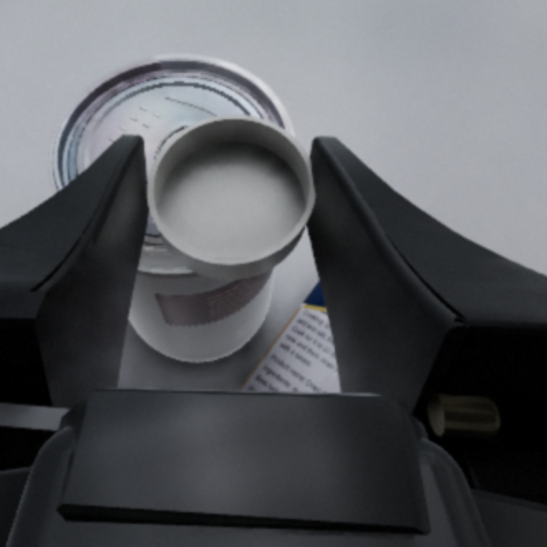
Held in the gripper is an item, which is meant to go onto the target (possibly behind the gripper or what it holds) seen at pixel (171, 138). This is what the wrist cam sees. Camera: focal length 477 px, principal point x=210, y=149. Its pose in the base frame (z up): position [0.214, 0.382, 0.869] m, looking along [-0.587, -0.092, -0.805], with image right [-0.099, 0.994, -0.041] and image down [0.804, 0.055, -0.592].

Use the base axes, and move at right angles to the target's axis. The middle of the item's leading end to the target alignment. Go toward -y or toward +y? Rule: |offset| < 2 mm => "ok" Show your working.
Move to the right ≈ -14.0 mm, along [-0.20, 0.98, 0.00]
Move further from the camera ≈ 29.5 mm, along [-0.98, -0.20, 0.00]
y: -14.0 × 0.98 + 29.5 × -0.2 = -19.6 mm
So: -y

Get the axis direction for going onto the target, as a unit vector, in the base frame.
[0.00, 0.00, -1.00]

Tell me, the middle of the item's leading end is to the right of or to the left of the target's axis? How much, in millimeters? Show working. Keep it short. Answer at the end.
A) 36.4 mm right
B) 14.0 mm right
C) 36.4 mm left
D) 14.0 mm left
Lower end at x=231, y=205, target at x=171, y=138
Gap along the axis ≈ 8.3 mm
Pushed straight on, it lands at x=231, y=221
Its miss has a component of 50.0 px to the right
Scale that way ≈ 3.58 px/mm
Offset = 50.0 / 3.58 = 14.0 mm
So: B

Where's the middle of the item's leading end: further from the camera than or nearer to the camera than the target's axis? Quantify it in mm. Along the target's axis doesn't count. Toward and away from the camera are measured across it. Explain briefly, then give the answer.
Lower end at x=231, y=205, target at x=171, y=138
Gap along the axis ≈ 8.3 mm
Pushed straight on, it lands at x=231, y=221
Its miss has a component of 88.6 px nearer to the camera
Scale that way ≈ 3.0 px/mm
Offset = 88.6 / 3.0 = 29.5 mm
So: Nearer, 29.5 mm

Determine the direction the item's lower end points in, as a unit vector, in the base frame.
[-0.01, -0.01, -1.00]

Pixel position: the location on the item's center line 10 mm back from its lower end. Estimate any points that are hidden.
x=231, y=184

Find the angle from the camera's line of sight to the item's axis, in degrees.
29 degrees

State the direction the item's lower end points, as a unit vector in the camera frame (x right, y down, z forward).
[0.03, 0.59, 0.81]

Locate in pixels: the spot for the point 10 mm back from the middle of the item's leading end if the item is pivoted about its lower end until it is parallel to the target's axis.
x=230, y=184
